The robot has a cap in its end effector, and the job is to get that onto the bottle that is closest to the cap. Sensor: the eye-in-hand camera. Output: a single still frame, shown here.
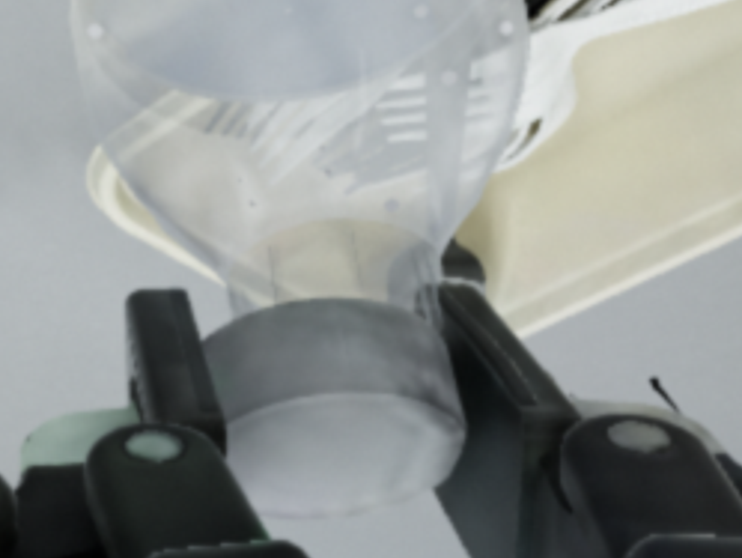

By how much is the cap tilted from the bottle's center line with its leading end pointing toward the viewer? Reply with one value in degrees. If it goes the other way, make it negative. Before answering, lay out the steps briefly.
If it were straight, the cap would be seen about 59° from end-on
It's seen about 60° from end-on
Its tail end leans 60 - 59 = 1° away from the viewer, so its leading end points toward the viewer
=> 1
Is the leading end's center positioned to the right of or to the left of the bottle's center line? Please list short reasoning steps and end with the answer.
Leading end at (312, 366), bottle at (342, 348)
Gap along the axis ≈ 1.7 mm
Pushed straight on, it lands at (310, 352)
Its miss has a component of 32.7 px to the left
Scale that way ≈ 9.0 px/mm
Offset = 32.7 / 9.0 = 3.6 mm
=> left
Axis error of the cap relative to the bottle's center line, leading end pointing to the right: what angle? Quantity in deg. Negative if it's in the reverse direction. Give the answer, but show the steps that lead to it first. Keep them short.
Leading end at (312, 366)
10 mm back along its center line: (326, 447)
If it were straight, that would be at (322, 446)
The difference has a component of 3.3 px to the right
At about 9.43 px/mm, that's 3.3 / 9.43 = 0.3 mm
Its tail end leans asin(0.3 / 10) = 2° that way, so its leading end points to the left
=> -2
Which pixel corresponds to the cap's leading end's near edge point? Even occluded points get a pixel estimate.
(300, 294)
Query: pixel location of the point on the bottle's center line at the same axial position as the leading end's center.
(344, 361)
